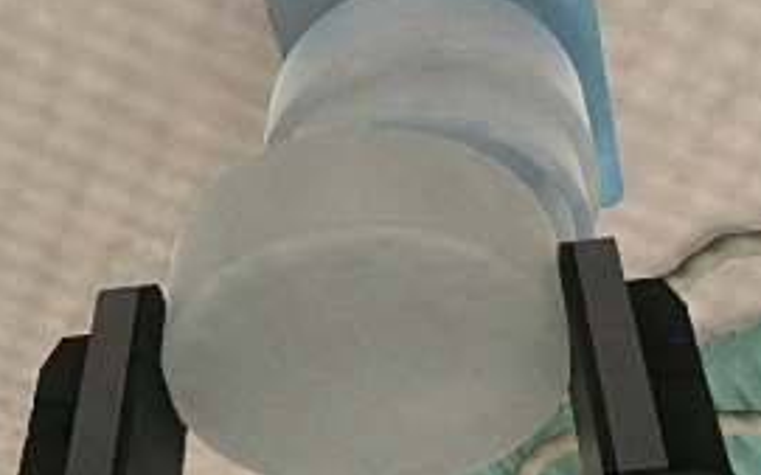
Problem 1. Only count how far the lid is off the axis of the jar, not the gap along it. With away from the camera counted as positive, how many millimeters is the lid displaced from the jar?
-3.1 mm

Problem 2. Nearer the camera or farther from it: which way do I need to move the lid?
Farther from it.

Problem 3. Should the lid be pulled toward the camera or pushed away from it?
pushed

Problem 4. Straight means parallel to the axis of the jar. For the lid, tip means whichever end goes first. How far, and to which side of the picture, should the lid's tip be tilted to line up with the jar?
2° to the right

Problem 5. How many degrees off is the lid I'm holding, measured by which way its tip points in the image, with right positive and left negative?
-2°

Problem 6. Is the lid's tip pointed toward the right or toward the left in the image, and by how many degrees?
Toward the left, 2°

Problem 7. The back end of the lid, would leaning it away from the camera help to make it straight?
No

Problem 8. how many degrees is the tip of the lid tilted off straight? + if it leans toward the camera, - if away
+13°

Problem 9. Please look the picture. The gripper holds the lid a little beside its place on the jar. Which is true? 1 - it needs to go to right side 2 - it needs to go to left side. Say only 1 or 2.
1
